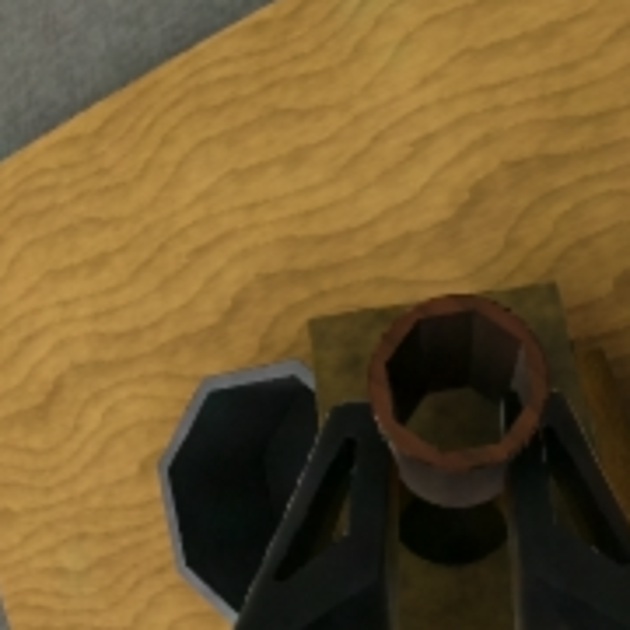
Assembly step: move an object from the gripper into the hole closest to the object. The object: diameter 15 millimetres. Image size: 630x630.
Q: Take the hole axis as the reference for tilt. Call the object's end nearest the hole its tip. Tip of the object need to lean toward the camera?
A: Yes
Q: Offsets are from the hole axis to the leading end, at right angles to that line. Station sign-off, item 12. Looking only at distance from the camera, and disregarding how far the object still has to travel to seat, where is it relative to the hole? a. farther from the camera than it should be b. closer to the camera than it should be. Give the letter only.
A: a
